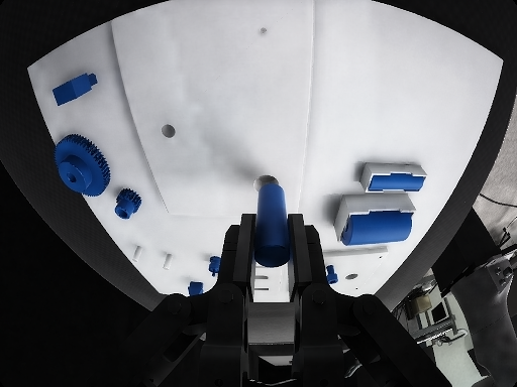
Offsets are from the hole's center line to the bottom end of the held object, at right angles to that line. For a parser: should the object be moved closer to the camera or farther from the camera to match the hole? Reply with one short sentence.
It should be moved farther from the camera.
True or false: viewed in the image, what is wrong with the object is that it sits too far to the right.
True
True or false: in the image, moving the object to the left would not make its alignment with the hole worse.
True
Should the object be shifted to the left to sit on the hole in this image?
Yes
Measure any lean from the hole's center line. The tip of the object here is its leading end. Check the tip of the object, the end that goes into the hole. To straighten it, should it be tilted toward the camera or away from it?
Toward the camera
